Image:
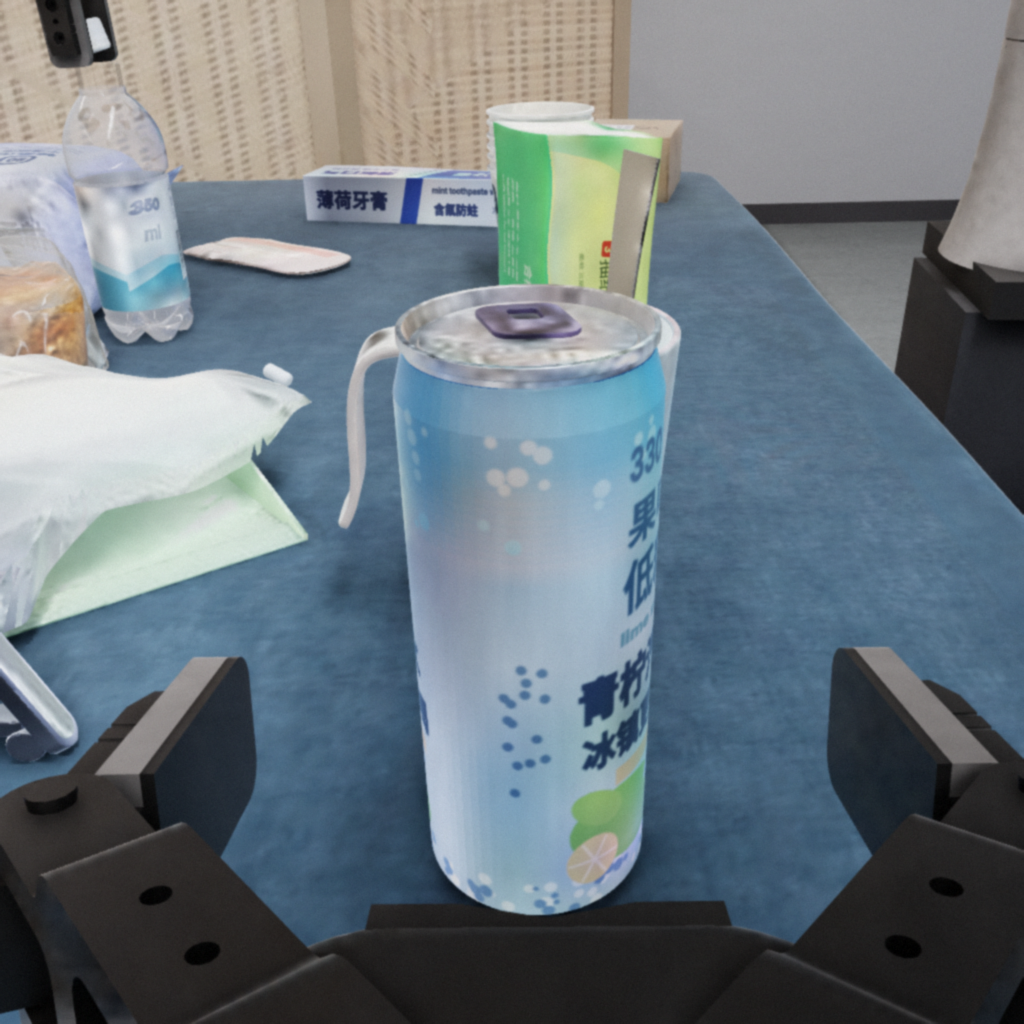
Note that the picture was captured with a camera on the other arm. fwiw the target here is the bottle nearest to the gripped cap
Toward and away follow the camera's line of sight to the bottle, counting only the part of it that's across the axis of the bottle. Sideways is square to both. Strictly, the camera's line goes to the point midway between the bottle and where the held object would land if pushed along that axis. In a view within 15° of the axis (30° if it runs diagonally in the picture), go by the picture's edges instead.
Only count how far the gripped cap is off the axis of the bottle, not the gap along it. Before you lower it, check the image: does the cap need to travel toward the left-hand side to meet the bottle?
No
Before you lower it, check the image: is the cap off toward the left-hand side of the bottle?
Yes
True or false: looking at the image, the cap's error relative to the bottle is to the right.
False
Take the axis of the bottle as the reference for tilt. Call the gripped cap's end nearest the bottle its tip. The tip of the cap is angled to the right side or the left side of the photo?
It is angled to the right side.
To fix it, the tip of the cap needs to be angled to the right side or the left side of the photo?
It needs to be angled to the left side.
